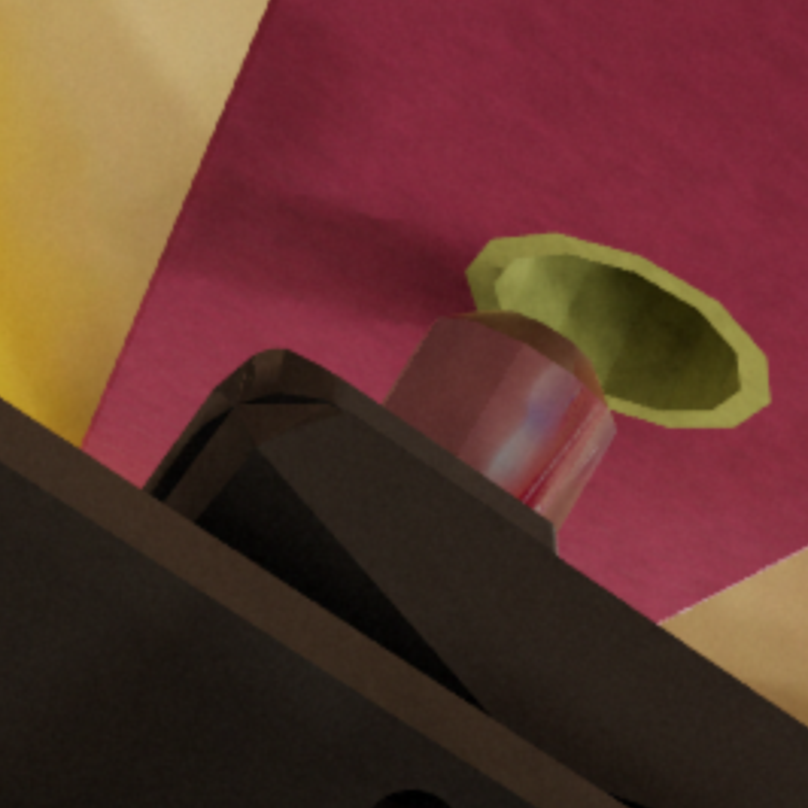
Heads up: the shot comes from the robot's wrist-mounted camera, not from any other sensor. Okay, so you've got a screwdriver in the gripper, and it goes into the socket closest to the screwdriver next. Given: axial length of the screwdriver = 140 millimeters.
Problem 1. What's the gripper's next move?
Swing the screwdriver's tail end 5° right and 8° towards the camera, pivoting on its leading end. Shift the screwdriver 6 mm right. Then guide it straight in.
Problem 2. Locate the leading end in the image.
(542, 345)
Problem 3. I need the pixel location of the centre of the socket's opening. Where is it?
(616, 336)
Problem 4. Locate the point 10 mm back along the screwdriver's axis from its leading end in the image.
(490, 431)
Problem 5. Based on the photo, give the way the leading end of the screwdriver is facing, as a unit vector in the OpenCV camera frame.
[0.51, -0.85, 0.15]
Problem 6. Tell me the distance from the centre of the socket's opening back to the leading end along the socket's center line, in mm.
4
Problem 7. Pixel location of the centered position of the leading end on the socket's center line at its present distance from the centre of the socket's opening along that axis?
(598, 373)
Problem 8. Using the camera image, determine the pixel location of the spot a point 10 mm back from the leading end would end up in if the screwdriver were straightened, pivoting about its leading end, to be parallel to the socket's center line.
(499, 430)
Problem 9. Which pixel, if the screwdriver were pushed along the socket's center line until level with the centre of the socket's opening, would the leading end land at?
(560, 307)
